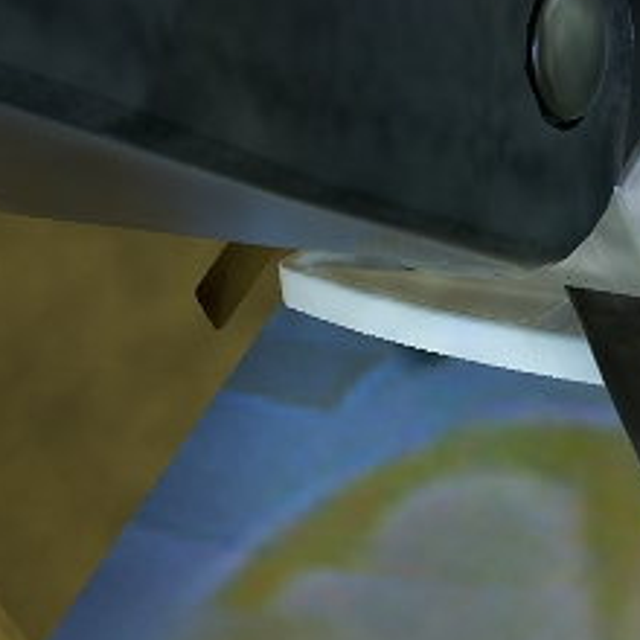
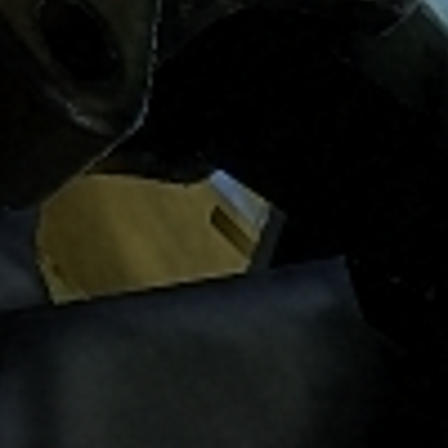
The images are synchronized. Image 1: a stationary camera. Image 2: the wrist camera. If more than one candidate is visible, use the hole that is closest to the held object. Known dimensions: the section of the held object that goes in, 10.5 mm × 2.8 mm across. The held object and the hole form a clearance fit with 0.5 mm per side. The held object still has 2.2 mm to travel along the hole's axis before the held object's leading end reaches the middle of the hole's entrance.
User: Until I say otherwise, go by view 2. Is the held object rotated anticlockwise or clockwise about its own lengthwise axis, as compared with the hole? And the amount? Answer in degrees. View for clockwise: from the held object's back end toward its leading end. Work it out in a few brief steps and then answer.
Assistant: Across its leading end, its midline runs from (254, 215) to (271, 243)
Matched to the hole, that would run from (252, 218) to (274, 240)
So it's rolled about 25° clockwise
So: 25° clockwise
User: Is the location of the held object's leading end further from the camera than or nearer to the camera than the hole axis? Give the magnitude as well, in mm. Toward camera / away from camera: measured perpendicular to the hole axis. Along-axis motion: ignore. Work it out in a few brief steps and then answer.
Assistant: View 2: leading end at (263, 229), hole at (244, 245)
View 1: leading end at (287, 276), hole at (252, 247)
Let g be the gap along the axis, d the offset away from view 2's camera, and s the offset downward in view 2
s ≈ -0.2 mm
In view 2 it looks 2.9 mm out along the axis: 0.86 g + 0.51 d = 2.9
In view 1 it looks 1.5 mm across the axis (down is positive): 0.87 d + 0.5 s = 1.5
Solving: g = 2.3 mm, d = 1.8 mm
So: 1.8 mm further
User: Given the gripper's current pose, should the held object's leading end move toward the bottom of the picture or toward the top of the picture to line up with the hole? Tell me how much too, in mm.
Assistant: 0.2 mm down
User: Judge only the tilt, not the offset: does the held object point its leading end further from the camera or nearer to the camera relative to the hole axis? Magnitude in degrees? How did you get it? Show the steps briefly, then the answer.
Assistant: If it were straight, the held object would be seen about 60° from end-on
It's seen about 60° from end-on
Its back end leans 60 - 60 = 0°
So: 0°
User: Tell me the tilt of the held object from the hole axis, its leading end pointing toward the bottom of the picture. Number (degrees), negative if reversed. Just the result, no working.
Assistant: 0
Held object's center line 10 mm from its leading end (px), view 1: (416, 293)
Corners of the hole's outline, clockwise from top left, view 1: (285, 161), (309, 204), (218, 334), (192, 292)
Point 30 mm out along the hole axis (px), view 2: (425, 104)
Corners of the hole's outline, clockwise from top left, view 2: (215, 203), (279, 269), (274, 288), (209, 221)
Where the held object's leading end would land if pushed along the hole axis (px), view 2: (250, 239)
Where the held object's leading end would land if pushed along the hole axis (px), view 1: (260, 272)
